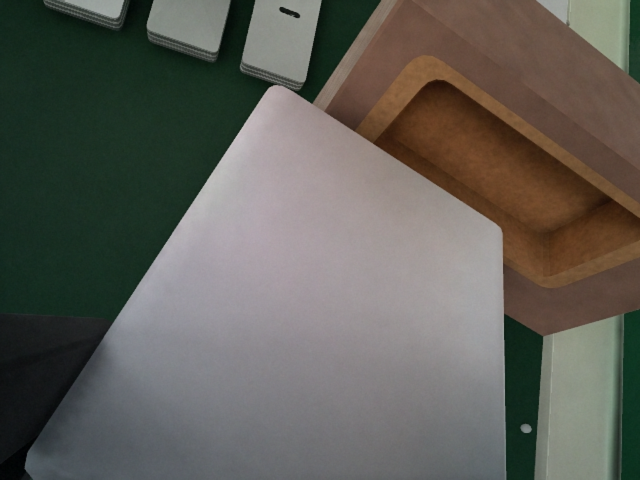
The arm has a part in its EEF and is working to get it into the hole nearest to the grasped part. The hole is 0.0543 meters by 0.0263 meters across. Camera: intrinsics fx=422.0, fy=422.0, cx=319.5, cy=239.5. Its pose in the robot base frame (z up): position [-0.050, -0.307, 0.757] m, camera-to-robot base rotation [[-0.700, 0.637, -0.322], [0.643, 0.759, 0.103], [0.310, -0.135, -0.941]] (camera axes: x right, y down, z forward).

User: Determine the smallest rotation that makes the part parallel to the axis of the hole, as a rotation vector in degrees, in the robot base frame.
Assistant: [-1, 4, 0]

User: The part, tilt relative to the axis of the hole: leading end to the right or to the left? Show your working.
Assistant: Leading end at (362,198)
50 mm back along its center line: (288,452)
If it were straight, that would be at (274,453)
The difference has a component of 16.6 px to the right
At about 7.26 px/mm, that's 16.6 / 7.26 = 2.3 mm
Its rear end leans asin(2.3 / 50) = 3° that way, so its leading end points to the left
Answer: left

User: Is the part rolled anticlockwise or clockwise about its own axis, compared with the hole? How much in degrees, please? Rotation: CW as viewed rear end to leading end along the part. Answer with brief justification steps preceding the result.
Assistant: Across its leading end, its midline runs from (247,127) to (463,259)
Matched to the hole, that would run from (247,129) to (464,259)
So it's rolled about 1° clockwise
Answer: 1° clockwise

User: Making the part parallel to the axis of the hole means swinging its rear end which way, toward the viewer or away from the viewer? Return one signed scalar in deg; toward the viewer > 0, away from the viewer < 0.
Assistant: -3

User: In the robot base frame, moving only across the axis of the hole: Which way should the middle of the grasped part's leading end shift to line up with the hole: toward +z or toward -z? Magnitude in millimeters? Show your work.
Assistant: Move to the right ≈ 26.5 mm, along [-0.46, 0.74, 0.48]
Move away from the viewer ≈ 0.5 mm, along [0.10, 0.58, -0.81]
z: 26.5 × 0.48 + 0.5 × -0.81 = 12.3 mm
Answer: 12.3 mm +z

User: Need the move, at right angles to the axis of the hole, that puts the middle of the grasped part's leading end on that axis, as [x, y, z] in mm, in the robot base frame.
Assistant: [-12.2, 20.0, 12.4]

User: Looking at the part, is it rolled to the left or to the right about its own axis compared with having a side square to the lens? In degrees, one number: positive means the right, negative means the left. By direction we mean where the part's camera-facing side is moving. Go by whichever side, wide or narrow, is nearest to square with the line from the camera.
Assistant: +21

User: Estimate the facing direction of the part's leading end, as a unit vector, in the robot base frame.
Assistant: [-0.85, -0.33, -0.41]
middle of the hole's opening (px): (499,195)
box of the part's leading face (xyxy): [227, 77, 509, 283]
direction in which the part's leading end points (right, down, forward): [0.26, -0.73, 0.63]
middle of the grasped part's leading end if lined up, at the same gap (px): (496,225)
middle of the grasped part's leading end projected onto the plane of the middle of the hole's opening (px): (371,171)
